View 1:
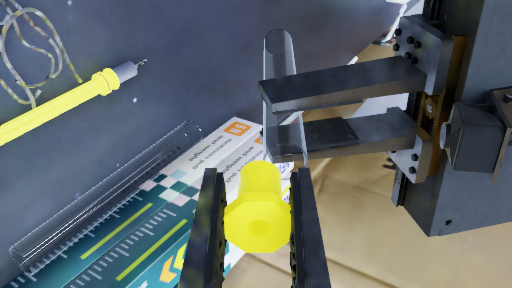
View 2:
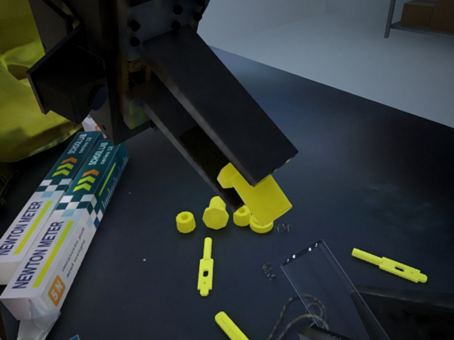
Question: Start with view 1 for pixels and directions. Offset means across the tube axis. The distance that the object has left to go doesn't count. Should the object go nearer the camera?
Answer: No
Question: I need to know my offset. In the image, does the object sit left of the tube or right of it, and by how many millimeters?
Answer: Left of it, 10 mm
